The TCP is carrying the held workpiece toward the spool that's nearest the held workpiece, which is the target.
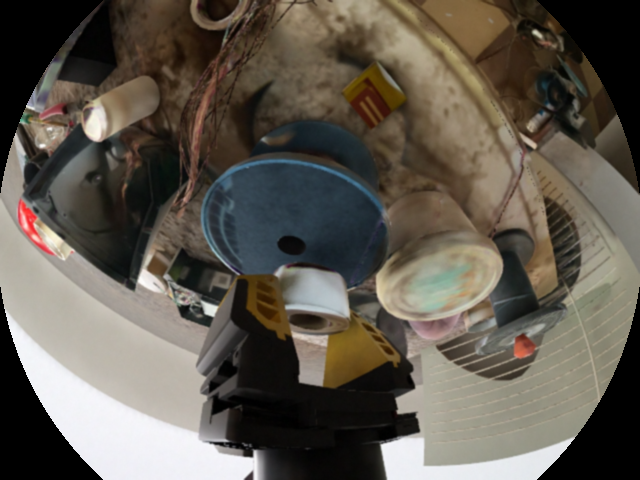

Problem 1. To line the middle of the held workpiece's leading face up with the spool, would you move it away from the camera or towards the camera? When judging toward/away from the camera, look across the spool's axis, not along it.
Towards
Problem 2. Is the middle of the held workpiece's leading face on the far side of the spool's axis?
Yes
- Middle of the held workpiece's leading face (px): (309, 284)
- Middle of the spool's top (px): (292, 246)
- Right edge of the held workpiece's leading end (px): (345, 290)
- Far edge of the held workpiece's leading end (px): (304, 300)
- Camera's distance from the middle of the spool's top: 15.0 cm
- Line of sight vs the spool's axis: 50°
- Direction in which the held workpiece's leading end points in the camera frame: [0.11, -0.73, 0.68]
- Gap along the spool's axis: 14.6 mm
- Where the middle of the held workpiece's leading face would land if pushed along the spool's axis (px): (311, 267)
